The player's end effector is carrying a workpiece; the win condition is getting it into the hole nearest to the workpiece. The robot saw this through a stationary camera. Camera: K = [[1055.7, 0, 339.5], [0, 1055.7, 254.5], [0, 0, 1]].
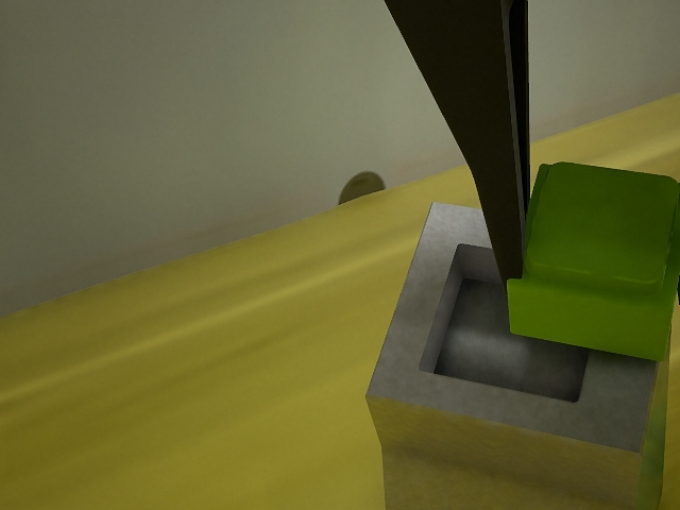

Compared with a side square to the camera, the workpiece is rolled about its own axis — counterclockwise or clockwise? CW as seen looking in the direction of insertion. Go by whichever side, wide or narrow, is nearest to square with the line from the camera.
clockwise
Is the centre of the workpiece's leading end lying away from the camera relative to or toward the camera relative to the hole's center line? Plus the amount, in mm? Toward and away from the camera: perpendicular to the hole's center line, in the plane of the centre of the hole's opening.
7.9 mm away
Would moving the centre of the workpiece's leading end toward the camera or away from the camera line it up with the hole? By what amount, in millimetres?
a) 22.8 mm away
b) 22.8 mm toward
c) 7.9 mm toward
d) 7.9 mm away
c
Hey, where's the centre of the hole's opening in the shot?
[514, 318]
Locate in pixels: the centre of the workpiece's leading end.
[599, 285]
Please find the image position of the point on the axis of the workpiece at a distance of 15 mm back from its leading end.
[601, 244]
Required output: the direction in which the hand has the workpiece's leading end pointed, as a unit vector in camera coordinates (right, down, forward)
[0.17, 0.57, 0.80]
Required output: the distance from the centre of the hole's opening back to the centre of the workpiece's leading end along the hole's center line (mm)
0.8
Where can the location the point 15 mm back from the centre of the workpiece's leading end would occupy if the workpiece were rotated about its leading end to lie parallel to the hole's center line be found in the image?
[601, 244]
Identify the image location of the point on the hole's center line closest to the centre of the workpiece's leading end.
[514, 316]
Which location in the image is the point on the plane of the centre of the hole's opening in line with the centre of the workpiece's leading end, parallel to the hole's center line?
[599, 287]
